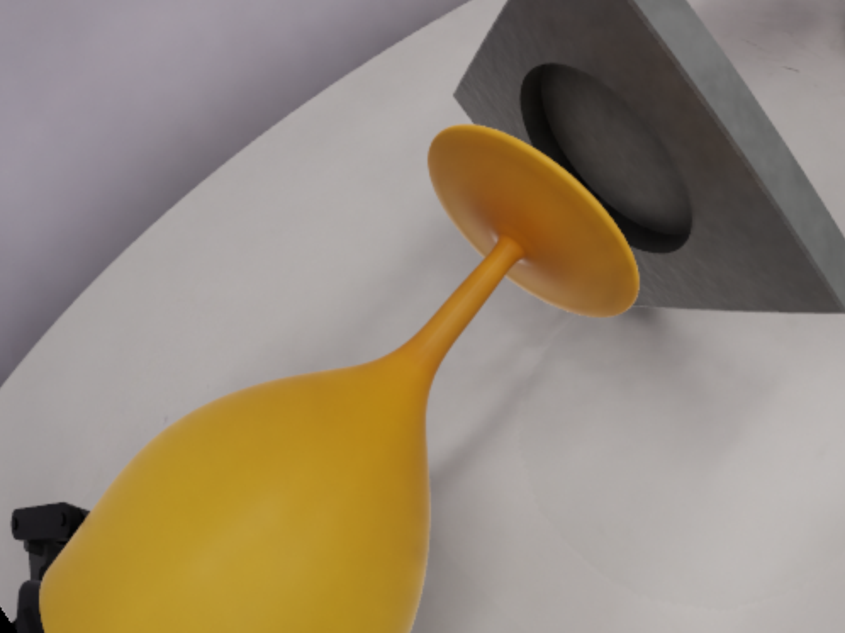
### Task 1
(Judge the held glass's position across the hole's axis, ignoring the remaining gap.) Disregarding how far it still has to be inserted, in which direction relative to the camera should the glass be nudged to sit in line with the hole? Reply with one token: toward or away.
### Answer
away
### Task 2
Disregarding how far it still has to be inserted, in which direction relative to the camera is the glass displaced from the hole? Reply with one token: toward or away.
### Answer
toward
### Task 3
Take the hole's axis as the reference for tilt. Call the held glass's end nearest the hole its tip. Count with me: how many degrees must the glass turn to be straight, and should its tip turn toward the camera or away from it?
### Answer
9.5 degrees, toward the camera.
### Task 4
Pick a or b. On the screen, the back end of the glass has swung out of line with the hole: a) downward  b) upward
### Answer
a
